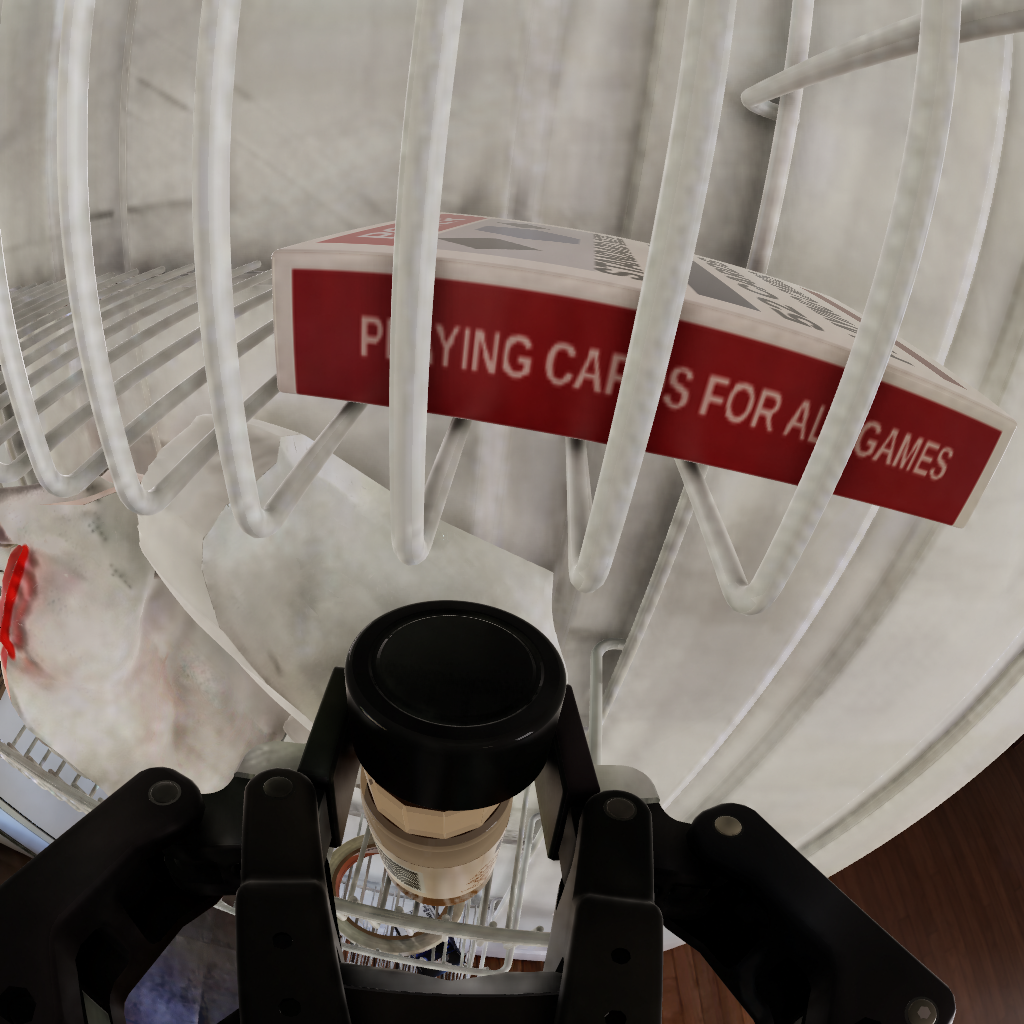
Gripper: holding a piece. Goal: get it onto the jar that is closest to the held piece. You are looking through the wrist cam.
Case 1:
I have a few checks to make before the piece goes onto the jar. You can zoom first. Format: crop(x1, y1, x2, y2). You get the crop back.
crop(290, 600, 590, 900)
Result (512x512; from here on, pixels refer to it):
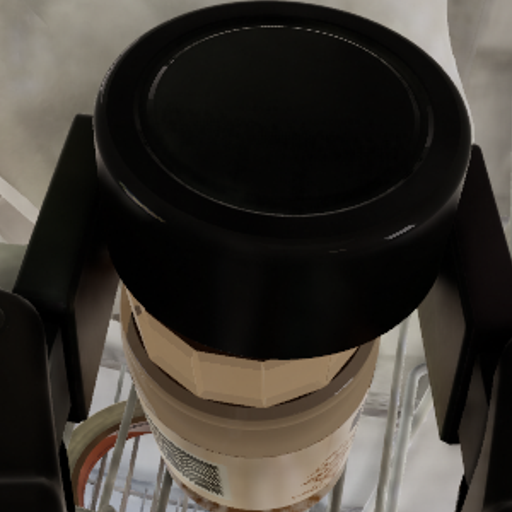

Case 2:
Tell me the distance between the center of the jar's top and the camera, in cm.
13.3 cm

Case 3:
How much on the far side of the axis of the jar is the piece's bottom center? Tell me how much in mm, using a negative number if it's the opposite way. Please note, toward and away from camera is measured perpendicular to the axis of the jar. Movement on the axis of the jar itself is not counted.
-3.7

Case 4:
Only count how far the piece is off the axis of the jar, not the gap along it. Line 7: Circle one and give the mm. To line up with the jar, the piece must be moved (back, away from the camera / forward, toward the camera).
Back, away from the camera, 3.7 mm

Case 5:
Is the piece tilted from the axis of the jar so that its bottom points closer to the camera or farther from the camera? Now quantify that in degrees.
10 degrees closer

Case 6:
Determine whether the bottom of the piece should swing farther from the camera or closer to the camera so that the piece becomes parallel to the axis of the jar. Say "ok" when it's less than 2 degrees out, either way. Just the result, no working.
farther

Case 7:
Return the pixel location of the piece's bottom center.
[275, 219]

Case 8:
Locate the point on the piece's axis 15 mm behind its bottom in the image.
[281, 137]

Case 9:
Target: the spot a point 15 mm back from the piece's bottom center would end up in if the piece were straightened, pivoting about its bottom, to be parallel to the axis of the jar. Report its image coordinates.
[279, 154]

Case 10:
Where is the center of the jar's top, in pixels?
[249, 251]

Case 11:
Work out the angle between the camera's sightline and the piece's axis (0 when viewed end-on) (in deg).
41

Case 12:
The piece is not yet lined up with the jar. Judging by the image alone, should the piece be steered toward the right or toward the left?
Toward the left

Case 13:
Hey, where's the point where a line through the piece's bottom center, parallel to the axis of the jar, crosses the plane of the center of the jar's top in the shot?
[272, 274]

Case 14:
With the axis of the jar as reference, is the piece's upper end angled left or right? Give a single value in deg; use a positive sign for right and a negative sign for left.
1

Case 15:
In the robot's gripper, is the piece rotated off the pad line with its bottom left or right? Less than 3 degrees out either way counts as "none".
none
